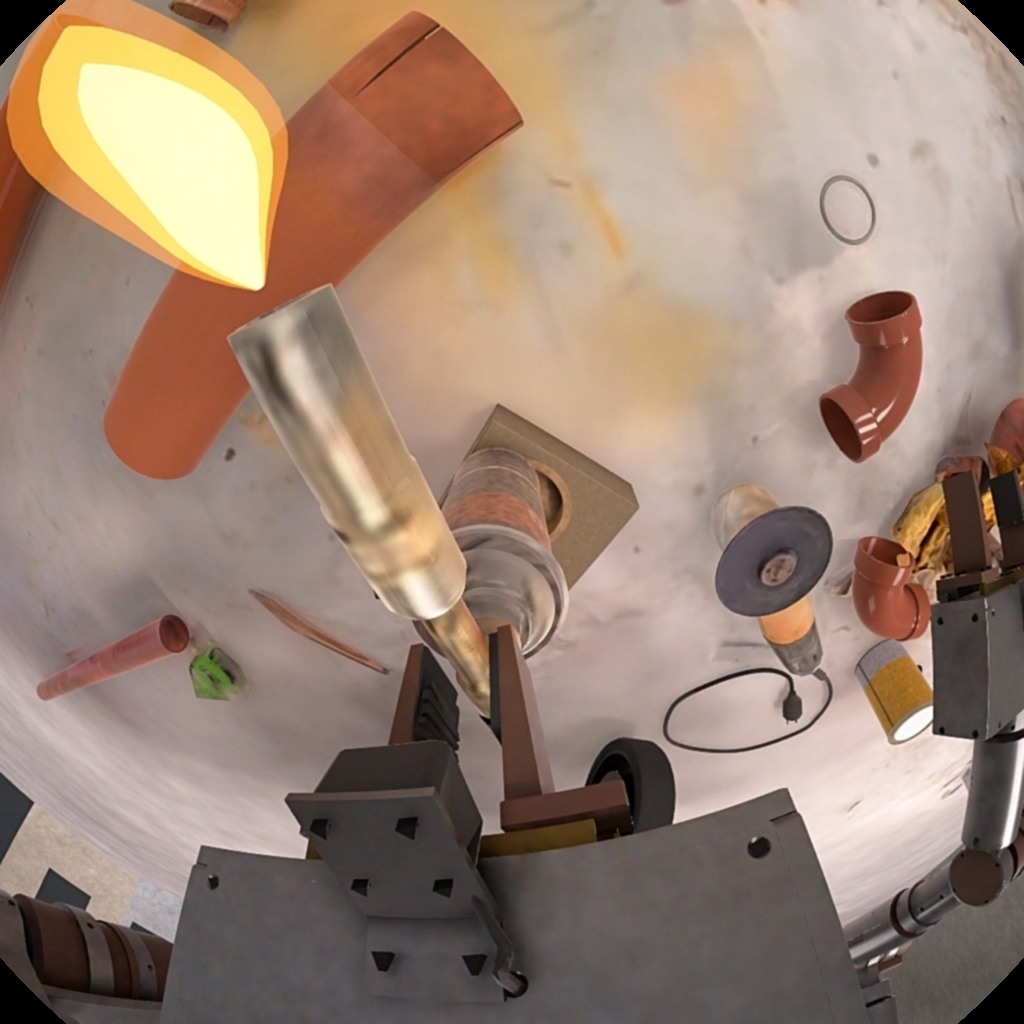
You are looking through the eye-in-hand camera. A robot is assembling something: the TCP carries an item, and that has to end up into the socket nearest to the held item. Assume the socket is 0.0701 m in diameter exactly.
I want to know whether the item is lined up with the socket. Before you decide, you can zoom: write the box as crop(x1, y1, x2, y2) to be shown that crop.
crop(290, 410, 720, 840)
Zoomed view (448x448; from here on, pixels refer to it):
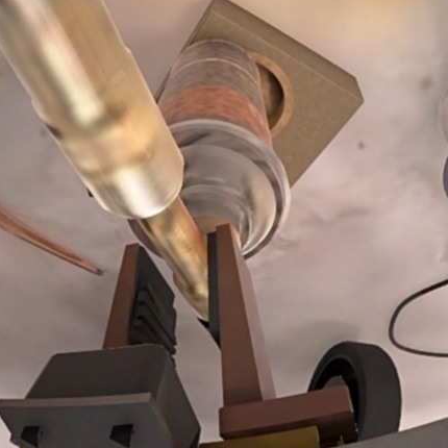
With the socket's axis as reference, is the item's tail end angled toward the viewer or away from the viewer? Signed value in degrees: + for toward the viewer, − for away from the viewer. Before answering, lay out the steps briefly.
If it were straight, the item would be seen about 27° from end-on
It's seen about 17° from end-on
Its tail end leans 27 - 17 = 10° toward the viewer, so its leading end points away from the viewer
So: 10
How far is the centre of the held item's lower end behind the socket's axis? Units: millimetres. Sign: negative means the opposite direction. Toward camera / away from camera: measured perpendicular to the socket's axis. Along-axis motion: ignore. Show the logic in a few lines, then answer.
Leading end at [214, 83], socket at [237, 101]
Gap along the axis ≈ 5.8 mm
Pushed straight in, it lands at [215, 79]
Its miss has a component of 18.0 px toward the viewer
Scale that way ≈ 1.19 px/mm
Offset = 18.0 / 1.19 = 15.1 mm
So: -15.1
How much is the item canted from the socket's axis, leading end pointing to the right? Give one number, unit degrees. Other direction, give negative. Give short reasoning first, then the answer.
Leading end at [214, 83]
50 mm back along its center line: [212, 106]
If it were straight, that would be at [207, 118]
The difference has a component of 3.0 px to the right
At about 1.59 px/mm, that's 3.0 / 1.59 = 1.9 mm
Its tail end leans asin(1.9 / 50) = 2° that way, so its leading end points to the left
So: -2
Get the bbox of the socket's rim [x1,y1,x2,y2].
[191, 58, 284, 140]
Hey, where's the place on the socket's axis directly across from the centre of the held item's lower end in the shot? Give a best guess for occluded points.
[237, 105]
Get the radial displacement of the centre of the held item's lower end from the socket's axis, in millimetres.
24.1
